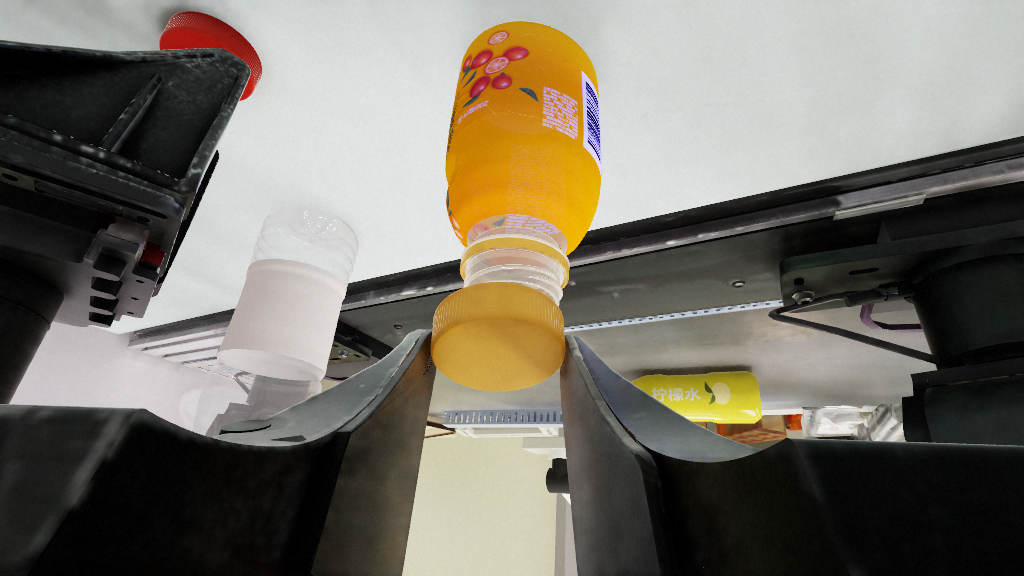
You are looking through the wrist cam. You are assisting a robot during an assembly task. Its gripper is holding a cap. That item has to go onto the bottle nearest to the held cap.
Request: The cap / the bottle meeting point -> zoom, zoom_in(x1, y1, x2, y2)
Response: zoom_in(400, 150, 640, 390)
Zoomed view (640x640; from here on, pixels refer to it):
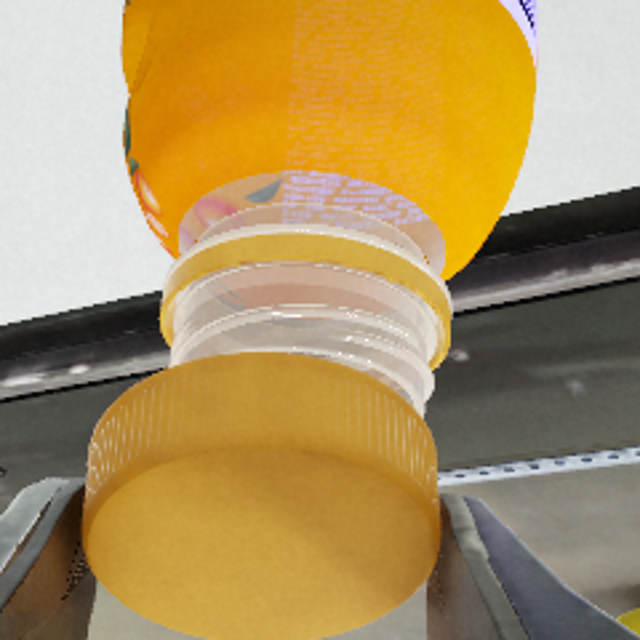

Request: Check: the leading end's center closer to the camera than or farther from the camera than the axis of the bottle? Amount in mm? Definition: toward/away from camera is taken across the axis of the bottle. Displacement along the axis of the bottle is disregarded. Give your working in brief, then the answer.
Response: Leading end at (263, 469), bottle at (298, 408)
Gap along the axis ≈ 16.3 mm
Pushed straight on, it lands at (275, 344)
Its miss has a component of 60.9 px closer to the camera
Scale that way ≈ 3.56 px/mm
Offset = 60.9 / 3.56 = 17.1 mm
Answer: Closer, 17.1 mm

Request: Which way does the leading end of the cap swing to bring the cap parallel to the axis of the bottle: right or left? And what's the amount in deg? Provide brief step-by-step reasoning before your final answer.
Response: Leading end at (263, 469)
10 mm back along its center line: (261, 541)
If it were straight, that would be at (255, 552)
The difference has a component of 6.0 px right
At about 9.08 px/mm, that's 6.0 / 9.08 = 0.7 mm
Its back end leans asin(0.7 / 10) = 4° that way, so its leading end points left
Answer: Right, 4°

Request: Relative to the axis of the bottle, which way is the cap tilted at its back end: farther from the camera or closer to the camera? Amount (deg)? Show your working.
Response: If it were straight, the cap would be seen about 67° from end-on
It's seen about 52° from end-on
Its back end leans 67 - 52 = 15° closer to the camera, so its leading end points farther from the camera
Answer: Closer, 15°
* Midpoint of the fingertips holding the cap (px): (263, 478)
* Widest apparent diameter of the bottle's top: 252 px
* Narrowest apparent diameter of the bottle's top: 108 px
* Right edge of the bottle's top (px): (424, 419)
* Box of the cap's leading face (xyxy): [88, 351, 436, 565]
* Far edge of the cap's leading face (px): (258, 566)
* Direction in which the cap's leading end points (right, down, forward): [-0.01, -0.74, 0.68]
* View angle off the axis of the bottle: 65°
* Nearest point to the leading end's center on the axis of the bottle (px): (288, 523)
